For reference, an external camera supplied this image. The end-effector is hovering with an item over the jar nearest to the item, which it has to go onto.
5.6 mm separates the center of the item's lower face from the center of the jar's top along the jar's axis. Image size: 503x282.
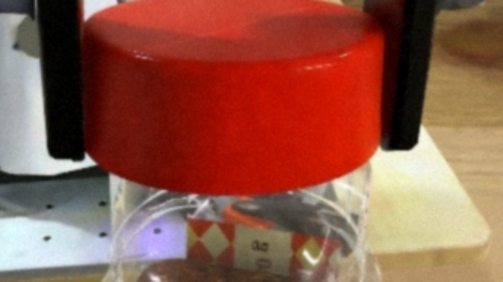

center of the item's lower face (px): (231, 133)
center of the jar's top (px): (241, 162)
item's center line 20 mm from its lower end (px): (232, 31)
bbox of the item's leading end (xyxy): [81, 88, 379, 196]
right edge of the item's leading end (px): (379, 134)
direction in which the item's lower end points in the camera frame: [-0.02, 0.96, 0.29]
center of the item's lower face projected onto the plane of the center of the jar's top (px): (231, 159)
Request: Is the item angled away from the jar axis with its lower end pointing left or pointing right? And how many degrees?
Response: right, 1 degree
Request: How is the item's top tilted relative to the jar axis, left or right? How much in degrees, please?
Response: left, 1 degree
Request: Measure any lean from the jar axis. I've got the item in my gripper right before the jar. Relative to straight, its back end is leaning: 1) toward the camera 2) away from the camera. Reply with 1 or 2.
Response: 2
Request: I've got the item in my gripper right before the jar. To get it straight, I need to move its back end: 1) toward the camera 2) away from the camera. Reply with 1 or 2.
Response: 1
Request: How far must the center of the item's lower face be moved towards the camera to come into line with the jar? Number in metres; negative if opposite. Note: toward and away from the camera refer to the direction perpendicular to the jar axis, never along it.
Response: +0.0013
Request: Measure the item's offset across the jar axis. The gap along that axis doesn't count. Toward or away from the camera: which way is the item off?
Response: Away from the camera
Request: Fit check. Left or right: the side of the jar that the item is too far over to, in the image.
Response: Left
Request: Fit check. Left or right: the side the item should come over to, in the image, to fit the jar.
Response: Right
